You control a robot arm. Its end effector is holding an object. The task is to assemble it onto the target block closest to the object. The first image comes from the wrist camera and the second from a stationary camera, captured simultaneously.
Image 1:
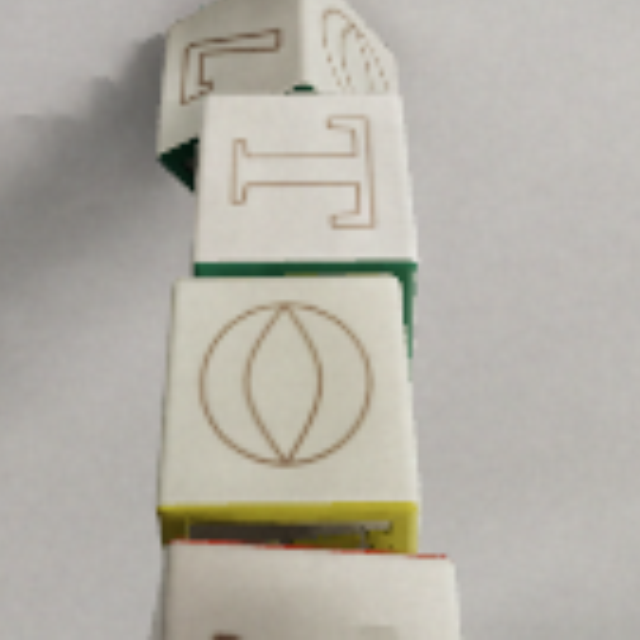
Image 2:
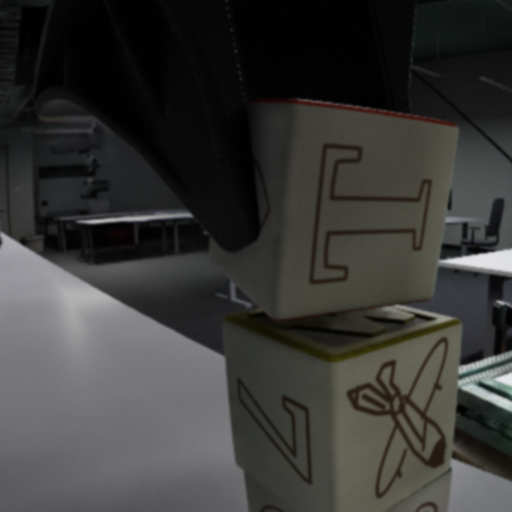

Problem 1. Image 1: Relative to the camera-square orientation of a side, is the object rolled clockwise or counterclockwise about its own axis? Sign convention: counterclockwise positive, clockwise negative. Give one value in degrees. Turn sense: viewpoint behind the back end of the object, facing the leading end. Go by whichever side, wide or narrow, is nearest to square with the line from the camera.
-8
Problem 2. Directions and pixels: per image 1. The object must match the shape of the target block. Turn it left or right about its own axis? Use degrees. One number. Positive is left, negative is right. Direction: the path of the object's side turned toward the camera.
9
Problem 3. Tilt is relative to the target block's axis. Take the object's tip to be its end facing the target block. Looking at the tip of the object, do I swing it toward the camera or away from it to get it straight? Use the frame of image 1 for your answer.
Away
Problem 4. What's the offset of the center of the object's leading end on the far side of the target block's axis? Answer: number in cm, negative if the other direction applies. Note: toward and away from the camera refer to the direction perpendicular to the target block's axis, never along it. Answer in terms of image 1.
-0.74
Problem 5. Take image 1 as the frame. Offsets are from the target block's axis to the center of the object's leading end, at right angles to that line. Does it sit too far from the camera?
No.
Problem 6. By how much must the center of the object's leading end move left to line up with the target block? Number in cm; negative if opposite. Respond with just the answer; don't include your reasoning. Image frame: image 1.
0.02
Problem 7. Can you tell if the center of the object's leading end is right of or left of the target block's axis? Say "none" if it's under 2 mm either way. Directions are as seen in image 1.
none
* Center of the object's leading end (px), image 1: (293, 589)
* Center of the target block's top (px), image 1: (291, 576)
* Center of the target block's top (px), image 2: (341, 316)
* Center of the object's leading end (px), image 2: (314, 281)
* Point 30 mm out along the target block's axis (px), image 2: (342, 134)
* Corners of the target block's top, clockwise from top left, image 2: (218, 314), (346, 290), (466, 318), (332, 360)
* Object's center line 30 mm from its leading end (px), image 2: (332, 108)
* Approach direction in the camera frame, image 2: [-0.02, 0.98, 0.21]
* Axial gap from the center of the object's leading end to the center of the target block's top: 0.50 cm
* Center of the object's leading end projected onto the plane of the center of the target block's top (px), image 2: (315, 308)
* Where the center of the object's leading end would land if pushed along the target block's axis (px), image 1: (292, 543)
